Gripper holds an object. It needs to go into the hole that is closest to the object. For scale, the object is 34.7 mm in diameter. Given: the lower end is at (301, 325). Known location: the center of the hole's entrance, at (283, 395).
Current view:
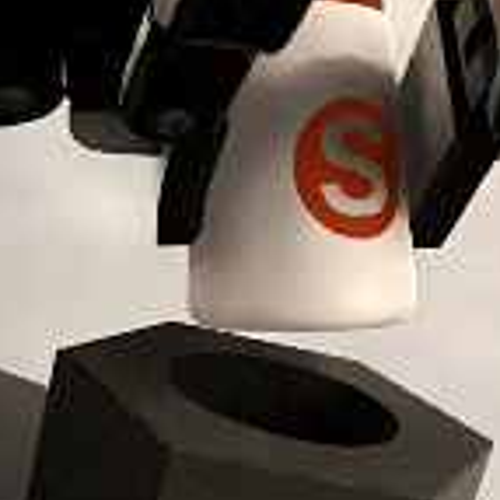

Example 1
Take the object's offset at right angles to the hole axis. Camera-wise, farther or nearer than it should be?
Farther
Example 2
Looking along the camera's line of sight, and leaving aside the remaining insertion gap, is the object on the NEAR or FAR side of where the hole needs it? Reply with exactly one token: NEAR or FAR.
FAR
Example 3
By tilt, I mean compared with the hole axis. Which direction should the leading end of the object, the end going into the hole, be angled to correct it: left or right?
left
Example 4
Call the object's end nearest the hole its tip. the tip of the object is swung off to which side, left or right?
right
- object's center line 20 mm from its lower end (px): (298, 192)
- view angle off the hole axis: 73°
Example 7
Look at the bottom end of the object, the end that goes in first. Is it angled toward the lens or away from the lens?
toward
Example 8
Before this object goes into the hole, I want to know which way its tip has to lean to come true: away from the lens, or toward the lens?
Away from the lens
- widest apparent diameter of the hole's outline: 242 px
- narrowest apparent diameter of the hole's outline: 72 px
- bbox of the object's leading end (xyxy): [193, 318, 410, 333]
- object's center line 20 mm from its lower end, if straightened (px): (334, 197)
